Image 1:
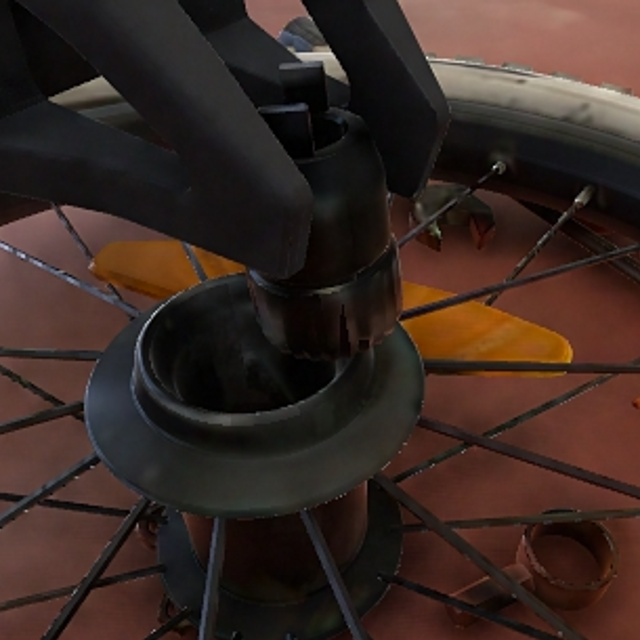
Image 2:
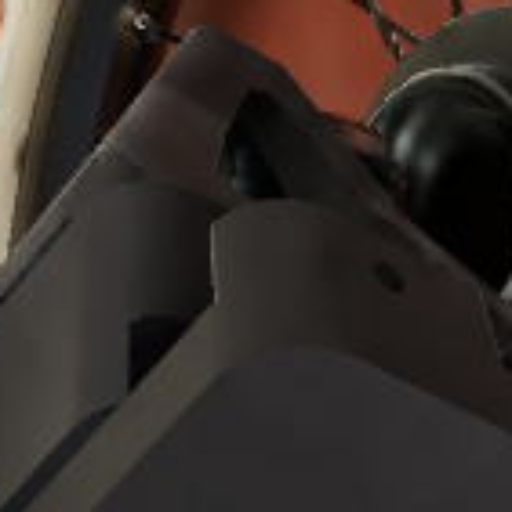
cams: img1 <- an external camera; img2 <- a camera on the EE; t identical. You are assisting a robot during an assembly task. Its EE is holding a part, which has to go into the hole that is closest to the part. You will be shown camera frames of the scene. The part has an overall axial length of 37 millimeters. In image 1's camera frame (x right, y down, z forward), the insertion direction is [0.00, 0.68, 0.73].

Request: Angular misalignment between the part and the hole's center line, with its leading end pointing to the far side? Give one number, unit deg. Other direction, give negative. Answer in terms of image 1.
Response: -1
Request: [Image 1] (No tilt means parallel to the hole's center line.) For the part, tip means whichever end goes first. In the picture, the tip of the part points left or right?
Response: right
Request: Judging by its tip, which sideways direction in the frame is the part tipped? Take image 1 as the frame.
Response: Right
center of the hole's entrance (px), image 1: (251, 335)
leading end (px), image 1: (332, 318)
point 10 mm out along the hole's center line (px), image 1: (244, 286)
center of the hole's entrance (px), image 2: (430, 204)
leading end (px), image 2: (349, 202)
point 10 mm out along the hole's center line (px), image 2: (375, 193)
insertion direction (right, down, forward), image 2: [0.80, 0.27, 0.54]
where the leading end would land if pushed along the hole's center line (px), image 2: (364, 204)
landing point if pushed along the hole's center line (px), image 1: (332, 331)
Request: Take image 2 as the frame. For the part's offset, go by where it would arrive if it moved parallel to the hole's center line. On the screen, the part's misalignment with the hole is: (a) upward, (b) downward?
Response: (b) downward
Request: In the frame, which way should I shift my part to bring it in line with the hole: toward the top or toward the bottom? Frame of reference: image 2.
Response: top
